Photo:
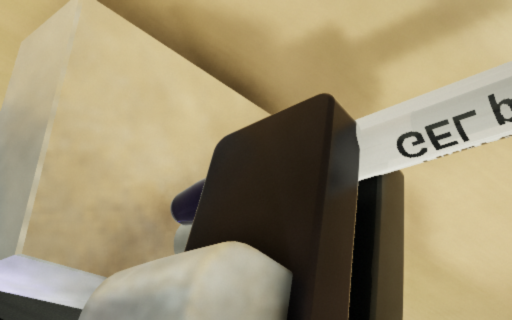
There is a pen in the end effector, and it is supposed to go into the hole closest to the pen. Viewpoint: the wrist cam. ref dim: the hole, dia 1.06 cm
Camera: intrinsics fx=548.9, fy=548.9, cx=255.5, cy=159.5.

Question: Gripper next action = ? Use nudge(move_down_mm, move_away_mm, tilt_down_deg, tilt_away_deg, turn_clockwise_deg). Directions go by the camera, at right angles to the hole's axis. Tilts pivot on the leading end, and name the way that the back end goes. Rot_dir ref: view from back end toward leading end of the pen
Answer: nudge(7.3, 3.6, 0, -1, 0)
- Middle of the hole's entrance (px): (195, 248)
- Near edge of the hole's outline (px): (175, 256)
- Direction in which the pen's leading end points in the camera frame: [-0.76, 0.28, 0.59]
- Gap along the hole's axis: 2.2 mm
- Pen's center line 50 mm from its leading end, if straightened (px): (448, 117)
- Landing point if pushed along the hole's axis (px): (170, 214)
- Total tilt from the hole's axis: 1°
